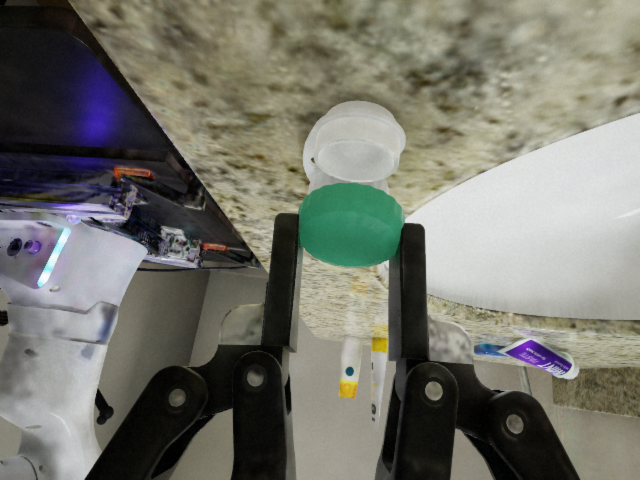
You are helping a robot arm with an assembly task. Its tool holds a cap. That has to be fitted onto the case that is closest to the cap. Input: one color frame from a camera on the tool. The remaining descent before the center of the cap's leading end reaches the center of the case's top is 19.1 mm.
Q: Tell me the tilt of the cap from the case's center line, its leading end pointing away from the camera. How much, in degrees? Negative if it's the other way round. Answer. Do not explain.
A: 15

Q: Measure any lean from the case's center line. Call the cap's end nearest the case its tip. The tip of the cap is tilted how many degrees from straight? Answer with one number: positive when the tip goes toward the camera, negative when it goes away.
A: -15°

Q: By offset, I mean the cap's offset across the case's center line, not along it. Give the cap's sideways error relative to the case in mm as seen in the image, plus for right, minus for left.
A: +0.7 mm

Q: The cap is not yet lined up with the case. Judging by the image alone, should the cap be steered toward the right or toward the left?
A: Toward the left
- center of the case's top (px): (355, 162)
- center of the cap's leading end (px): (350, 218)
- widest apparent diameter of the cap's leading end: 107 px
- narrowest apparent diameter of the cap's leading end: 66 px
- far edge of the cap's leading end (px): (347, 247)
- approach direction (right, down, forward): [0.13, -0.94, 0.32]
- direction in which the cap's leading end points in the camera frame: [0.13, -0.82, 0.56]
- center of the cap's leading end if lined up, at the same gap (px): (348, 218)
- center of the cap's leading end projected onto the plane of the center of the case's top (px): (357, 162)
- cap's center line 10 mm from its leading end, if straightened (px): (347, 249)
